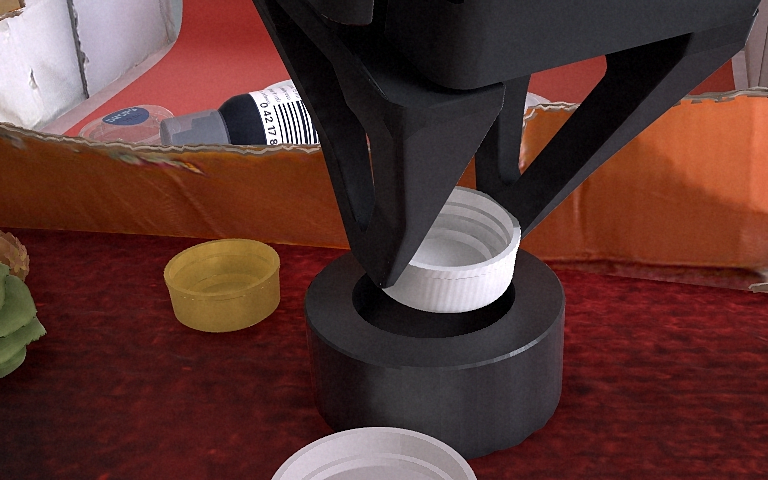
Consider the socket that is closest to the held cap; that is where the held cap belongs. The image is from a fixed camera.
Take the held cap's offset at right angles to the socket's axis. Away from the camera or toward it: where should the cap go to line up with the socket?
Toward it

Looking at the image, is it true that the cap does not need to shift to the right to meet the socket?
Yes

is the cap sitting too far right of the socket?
yes

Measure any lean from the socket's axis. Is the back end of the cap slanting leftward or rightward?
It slants rightward.

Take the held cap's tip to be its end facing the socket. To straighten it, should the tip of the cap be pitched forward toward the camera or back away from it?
The tip should be pitched forward toward the camera.

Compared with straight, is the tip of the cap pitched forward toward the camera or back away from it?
The tip is pitched back away from the camera.
